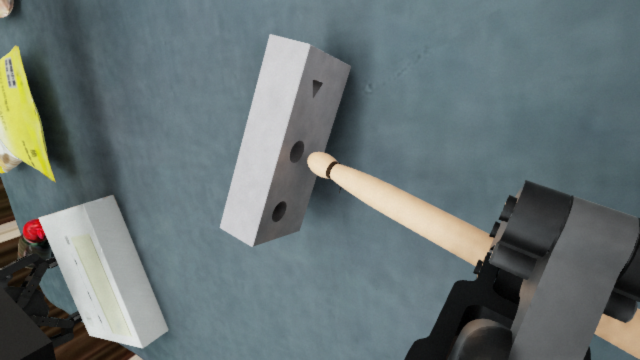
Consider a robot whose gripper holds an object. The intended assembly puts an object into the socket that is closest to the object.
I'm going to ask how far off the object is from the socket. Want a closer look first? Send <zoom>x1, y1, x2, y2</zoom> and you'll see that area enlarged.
<zoom>260, 80, 410, 230</zoom>
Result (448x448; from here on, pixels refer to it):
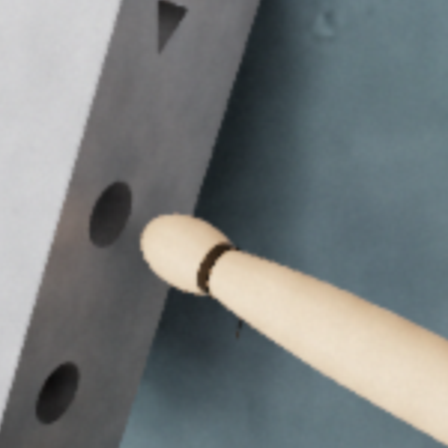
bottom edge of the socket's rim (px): [97, 247]
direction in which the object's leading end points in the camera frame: [-0.71, -0.41, 0.58]
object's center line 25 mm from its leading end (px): [237, 279]
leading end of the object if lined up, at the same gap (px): [155, 233]
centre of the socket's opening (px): [111, 214]
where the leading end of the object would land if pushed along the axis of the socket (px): [104, 213]

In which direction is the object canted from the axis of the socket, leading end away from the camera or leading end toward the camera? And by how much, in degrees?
10° away

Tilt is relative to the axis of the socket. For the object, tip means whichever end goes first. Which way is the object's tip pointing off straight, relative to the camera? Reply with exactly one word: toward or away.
away
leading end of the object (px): [148, 232]
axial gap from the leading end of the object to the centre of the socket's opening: 11.7 mm
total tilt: 11°
